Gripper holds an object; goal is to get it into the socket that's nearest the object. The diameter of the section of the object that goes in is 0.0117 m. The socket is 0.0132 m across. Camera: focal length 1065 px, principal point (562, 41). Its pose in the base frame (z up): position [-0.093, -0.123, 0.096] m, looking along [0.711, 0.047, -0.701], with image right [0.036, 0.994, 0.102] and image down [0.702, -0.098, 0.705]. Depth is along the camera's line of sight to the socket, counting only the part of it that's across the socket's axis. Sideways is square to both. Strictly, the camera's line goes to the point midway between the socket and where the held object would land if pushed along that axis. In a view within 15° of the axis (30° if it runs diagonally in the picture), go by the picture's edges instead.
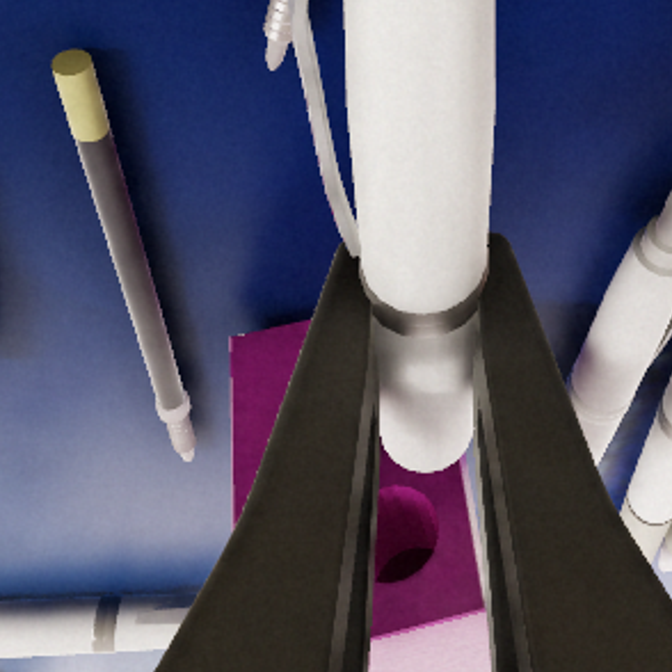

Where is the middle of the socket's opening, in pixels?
(391, 533)

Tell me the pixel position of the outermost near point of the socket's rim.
(406, 579)

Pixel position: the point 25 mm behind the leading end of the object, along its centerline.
(424, 335)

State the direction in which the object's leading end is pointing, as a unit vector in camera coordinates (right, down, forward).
[-0.08, 0.65, 0.76]

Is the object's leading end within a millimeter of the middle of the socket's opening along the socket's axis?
No

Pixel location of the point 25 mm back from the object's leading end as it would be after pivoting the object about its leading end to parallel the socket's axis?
(397, 320)

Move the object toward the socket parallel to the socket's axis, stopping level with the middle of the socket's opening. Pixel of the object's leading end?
(451, 510)

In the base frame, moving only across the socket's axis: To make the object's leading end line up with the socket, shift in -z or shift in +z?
+z

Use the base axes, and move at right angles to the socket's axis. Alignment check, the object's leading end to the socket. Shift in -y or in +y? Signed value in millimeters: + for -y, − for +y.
8.3

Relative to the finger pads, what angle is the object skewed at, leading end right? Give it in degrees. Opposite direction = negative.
0

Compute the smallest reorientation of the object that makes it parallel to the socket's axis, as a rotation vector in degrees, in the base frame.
[0, -5, 6]

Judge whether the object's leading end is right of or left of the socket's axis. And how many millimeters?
8.6 mm right

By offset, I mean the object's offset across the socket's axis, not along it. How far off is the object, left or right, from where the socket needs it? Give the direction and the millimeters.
8.6 mm right

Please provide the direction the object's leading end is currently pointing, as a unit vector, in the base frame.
[0.99, -0.11, -0.08]

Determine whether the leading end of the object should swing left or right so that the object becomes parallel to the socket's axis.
Right

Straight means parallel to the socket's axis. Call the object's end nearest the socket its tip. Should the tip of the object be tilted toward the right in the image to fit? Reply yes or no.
yes

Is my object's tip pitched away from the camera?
Yes.

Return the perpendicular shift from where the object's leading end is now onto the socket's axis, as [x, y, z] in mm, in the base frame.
[0.0, -8.3, 2.2]

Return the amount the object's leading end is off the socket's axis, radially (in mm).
8.6
